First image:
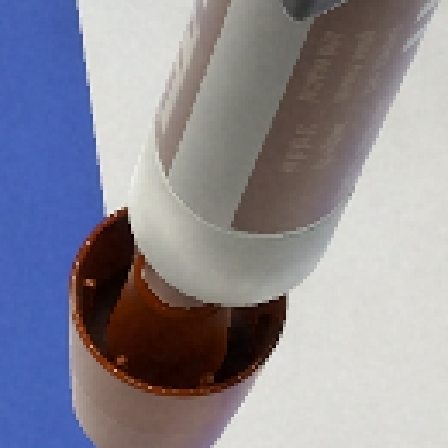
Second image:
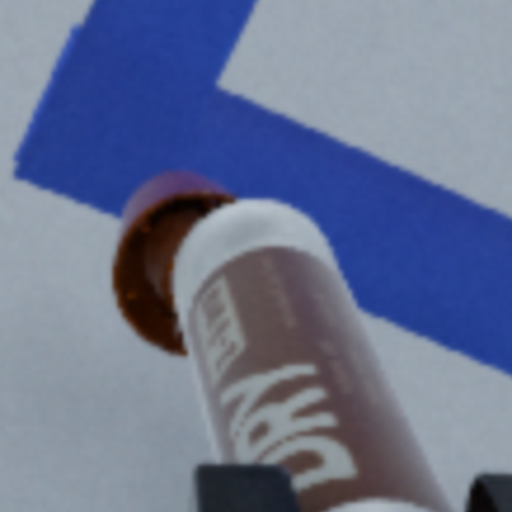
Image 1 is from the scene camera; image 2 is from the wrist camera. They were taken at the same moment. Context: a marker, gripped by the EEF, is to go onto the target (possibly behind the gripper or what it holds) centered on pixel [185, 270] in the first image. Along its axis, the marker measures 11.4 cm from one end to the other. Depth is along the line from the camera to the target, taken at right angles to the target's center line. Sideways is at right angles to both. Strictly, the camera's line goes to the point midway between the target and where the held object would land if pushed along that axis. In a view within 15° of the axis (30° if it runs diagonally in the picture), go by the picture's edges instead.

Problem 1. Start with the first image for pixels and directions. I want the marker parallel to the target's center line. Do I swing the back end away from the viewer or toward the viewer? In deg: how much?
away, 2.7°
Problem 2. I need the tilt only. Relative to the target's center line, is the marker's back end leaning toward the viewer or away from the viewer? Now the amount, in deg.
toward, 2.7°
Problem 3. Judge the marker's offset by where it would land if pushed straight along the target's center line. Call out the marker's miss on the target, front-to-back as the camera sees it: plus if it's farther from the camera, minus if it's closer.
+5.0 mm
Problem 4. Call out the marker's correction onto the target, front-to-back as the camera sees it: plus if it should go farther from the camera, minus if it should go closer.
-5.0 mm
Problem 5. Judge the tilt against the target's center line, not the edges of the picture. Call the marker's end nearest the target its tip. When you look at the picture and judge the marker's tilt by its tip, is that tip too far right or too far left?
The tip is too far left.
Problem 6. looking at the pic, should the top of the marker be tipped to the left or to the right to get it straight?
left
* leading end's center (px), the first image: (230, 210)
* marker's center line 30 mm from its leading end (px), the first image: (284, 75)
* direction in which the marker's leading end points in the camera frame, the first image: [-0.09, 0.32, 0.94]
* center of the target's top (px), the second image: (201, 286)
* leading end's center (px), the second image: (252, 277)
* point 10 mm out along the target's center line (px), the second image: (210, 309)
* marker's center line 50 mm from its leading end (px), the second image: (314, 450)
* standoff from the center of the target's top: 3.4 mm
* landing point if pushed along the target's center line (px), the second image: (248, 270)
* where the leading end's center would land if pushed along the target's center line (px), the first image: (225, 226)
